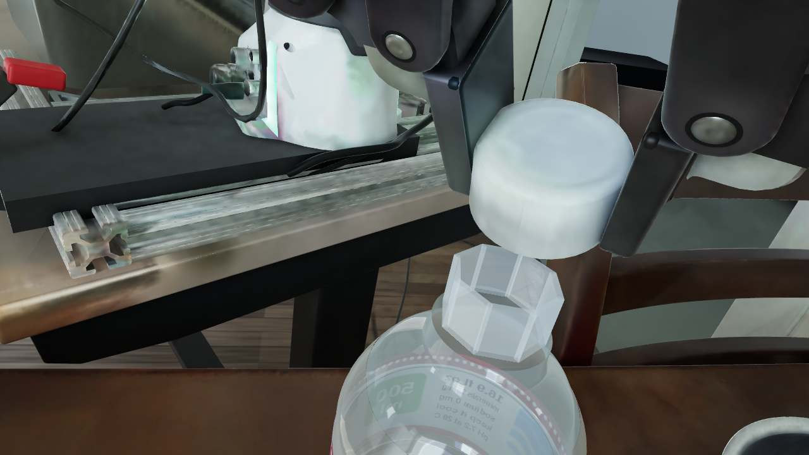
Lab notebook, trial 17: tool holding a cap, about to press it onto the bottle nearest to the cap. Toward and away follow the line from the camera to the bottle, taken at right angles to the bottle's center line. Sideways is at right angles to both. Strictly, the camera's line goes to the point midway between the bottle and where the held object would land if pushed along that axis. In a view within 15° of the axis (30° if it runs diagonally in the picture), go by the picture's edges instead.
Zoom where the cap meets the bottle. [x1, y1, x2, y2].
[410, 30, 760, 380]
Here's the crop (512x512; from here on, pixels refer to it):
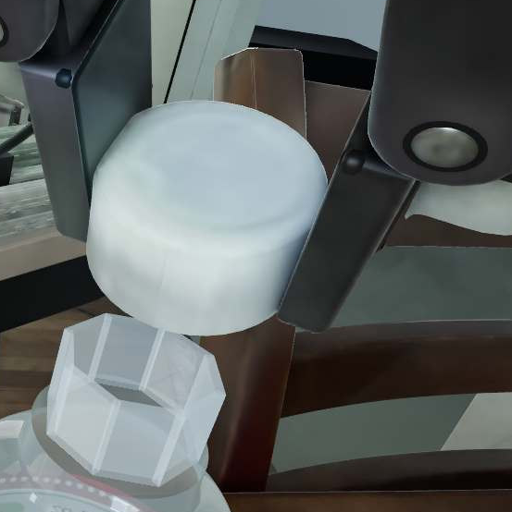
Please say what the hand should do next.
Tilt the cap's tail end 4° to the right and 23° further from the camera, pivoting on its bottom. Shift the cap 1 mm to the left and 9 mm nearer to the camera. Then slide it straight on.
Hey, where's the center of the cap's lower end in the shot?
(190, 253)
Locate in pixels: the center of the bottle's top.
(143, 360)
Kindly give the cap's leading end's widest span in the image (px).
214 px
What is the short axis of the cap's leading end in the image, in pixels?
152 px
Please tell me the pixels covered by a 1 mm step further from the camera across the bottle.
3.8
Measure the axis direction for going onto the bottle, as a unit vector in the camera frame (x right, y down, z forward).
[-0.16, 0.85, 0.51]
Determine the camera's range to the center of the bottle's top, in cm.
10.9 cm
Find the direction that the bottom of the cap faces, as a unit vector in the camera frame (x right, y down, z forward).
[0.06, 0.63, 0.77]
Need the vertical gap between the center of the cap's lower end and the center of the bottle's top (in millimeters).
14 mm
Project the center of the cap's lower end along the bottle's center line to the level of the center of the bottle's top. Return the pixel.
(163, 332)
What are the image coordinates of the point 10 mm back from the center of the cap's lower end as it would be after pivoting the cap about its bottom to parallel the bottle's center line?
(211, 190)
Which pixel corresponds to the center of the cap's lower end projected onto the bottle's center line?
(170, 277)
